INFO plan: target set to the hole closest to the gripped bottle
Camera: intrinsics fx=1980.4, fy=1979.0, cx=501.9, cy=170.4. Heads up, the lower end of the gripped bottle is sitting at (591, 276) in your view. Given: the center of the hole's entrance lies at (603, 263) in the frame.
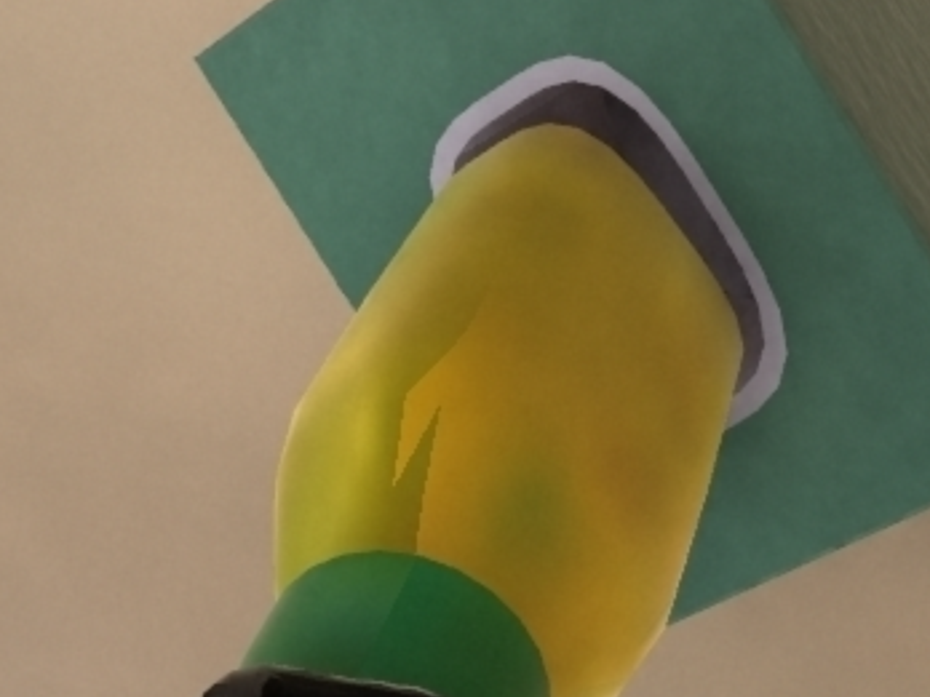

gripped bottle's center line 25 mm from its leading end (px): (524, 422)
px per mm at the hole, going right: 10.8
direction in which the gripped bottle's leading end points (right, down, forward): [0.24, -0.39, 0.89]
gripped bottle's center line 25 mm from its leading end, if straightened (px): (466, 382)
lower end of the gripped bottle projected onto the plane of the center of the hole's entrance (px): (609, 260)
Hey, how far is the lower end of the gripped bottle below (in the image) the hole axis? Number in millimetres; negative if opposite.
-0.4
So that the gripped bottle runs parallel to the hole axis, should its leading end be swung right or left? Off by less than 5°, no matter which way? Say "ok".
right
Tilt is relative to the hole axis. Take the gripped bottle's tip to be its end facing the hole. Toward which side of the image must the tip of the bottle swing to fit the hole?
Right
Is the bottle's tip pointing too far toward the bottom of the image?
No
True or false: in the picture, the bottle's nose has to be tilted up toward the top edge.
False
